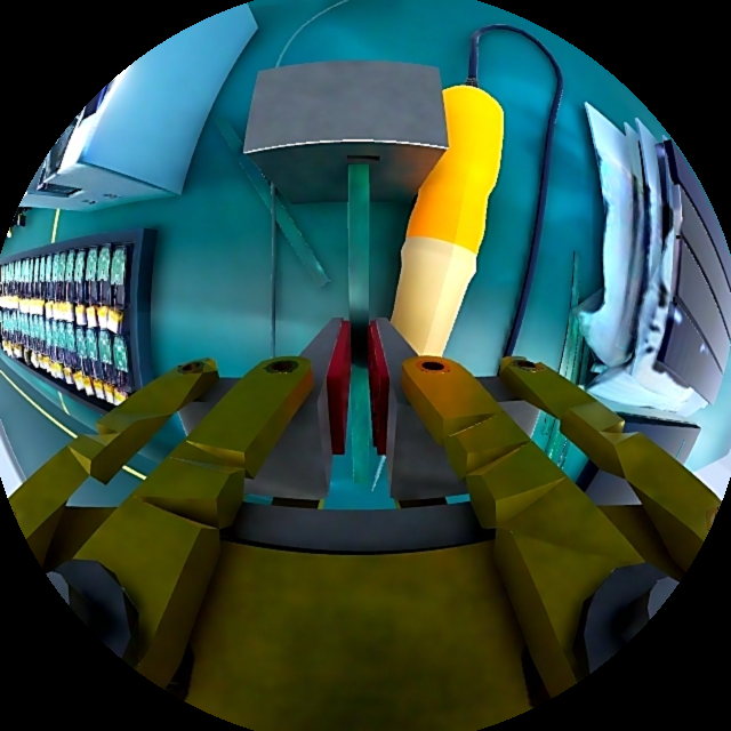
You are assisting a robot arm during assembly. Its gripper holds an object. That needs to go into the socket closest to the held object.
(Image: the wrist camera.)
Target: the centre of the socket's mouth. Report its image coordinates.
(363, 159)
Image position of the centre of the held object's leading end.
(358, 164)
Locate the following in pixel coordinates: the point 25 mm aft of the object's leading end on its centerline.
(358, 221)
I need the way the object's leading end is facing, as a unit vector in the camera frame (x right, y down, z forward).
[0.00, -0.93, -0.36]
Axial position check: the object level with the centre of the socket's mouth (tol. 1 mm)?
yes
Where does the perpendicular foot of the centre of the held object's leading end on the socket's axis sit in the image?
(363, 160)
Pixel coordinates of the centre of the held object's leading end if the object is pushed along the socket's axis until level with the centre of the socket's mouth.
(358, 163)
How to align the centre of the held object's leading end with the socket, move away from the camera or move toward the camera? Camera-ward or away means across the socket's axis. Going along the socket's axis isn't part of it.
toward
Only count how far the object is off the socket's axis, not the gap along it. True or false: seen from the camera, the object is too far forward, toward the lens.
False
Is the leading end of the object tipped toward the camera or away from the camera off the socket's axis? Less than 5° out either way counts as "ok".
ok
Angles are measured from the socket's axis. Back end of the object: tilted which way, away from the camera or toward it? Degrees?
Away from the camera, 3.0°
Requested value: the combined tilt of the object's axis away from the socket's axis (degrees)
3.0
